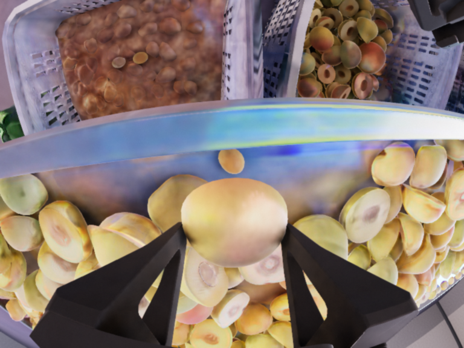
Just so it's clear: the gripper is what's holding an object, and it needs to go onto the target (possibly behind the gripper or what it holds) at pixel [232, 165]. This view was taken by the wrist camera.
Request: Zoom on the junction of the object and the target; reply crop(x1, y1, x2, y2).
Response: crop(160, 120, 310, 270)
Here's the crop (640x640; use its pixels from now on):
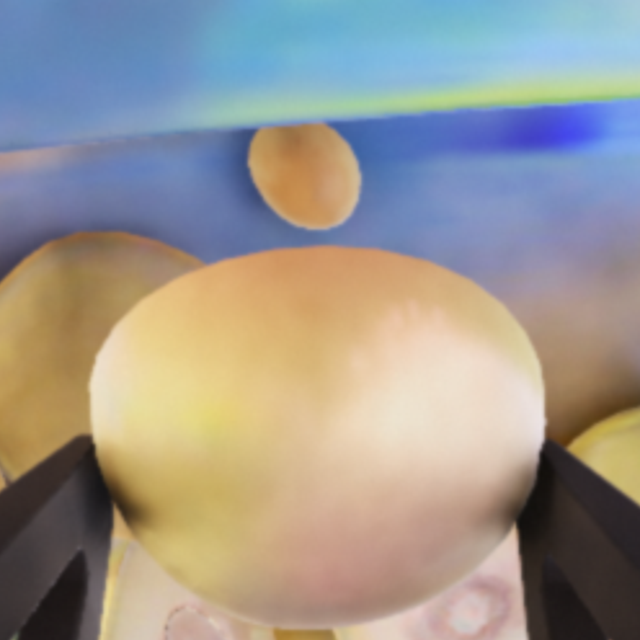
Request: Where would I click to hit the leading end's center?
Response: (319, 415)
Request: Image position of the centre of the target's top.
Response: (310, 194)
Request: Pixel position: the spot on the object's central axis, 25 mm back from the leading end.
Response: (320, 595)
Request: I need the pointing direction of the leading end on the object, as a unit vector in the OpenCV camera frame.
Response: [0.01, -0.64, 0.77]
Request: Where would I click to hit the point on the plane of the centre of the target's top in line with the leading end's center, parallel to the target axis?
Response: (279, 196)
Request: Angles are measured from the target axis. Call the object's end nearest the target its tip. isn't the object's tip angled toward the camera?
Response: yes
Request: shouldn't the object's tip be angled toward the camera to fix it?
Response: no
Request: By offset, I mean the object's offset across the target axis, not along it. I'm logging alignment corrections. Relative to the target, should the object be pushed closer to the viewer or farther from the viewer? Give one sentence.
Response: It should be pushed farther from the viewer.
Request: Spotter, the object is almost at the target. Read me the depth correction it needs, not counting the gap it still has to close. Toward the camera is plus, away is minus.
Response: -1.0 mm
